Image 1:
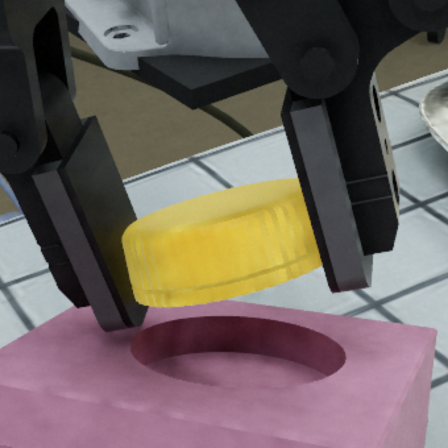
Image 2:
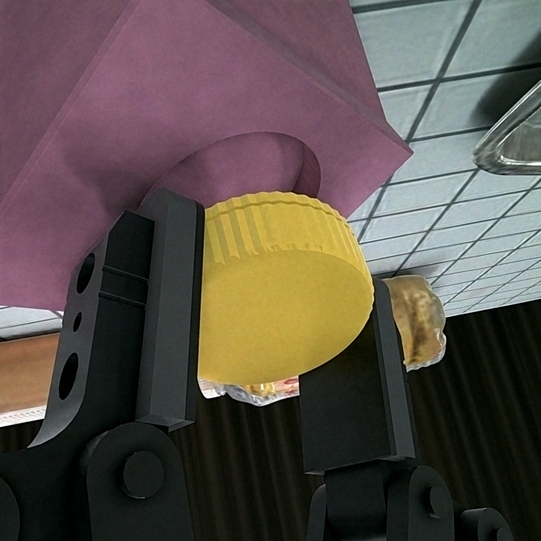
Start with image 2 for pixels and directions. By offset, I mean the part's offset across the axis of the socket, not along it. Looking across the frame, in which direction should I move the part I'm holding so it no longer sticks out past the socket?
To the right.

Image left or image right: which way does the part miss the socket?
Image left

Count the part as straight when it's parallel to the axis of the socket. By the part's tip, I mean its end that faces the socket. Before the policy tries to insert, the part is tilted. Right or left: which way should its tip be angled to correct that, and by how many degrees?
Left, 10 degrees

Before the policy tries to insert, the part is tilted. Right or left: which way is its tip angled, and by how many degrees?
Right, 10 degrees

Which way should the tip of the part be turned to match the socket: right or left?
Left

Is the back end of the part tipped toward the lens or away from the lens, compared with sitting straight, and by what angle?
Toward the lens, 13°

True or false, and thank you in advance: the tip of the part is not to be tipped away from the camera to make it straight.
True
